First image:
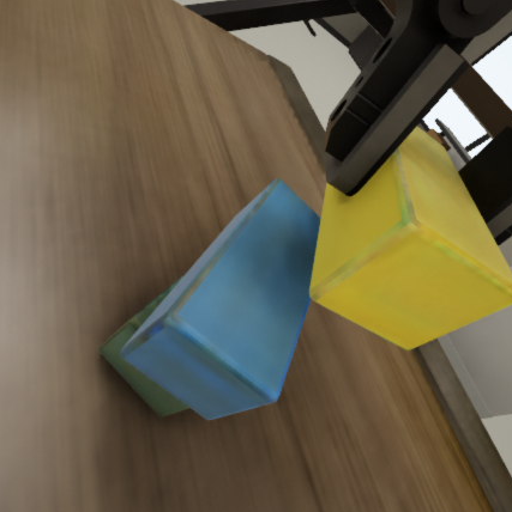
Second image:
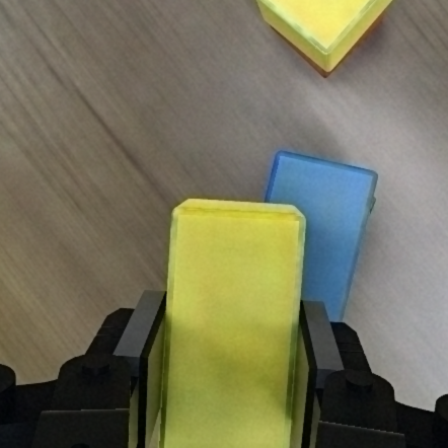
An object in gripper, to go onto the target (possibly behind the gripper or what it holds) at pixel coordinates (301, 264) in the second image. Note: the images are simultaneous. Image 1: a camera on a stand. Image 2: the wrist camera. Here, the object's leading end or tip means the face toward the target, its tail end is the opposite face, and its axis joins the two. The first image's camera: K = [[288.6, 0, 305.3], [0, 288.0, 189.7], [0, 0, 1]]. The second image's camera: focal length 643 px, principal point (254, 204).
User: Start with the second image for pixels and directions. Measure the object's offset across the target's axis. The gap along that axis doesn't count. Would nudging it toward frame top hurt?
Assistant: No

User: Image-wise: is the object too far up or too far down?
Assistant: Too far down

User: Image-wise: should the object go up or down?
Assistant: Up

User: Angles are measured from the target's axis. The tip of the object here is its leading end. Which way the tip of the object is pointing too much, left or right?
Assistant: It points too much to the left.

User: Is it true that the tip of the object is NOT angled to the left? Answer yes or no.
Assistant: no

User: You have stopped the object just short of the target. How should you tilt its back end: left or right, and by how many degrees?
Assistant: Left, 8.3°

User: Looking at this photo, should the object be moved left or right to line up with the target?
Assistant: It should be moved right.

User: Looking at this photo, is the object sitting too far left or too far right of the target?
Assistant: It's sitting too far left.

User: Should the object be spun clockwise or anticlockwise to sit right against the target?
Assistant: clockwise

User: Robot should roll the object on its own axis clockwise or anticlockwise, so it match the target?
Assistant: clockwise

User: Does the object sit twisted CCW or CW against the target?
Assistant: It sits twisted 8.6° CCW.
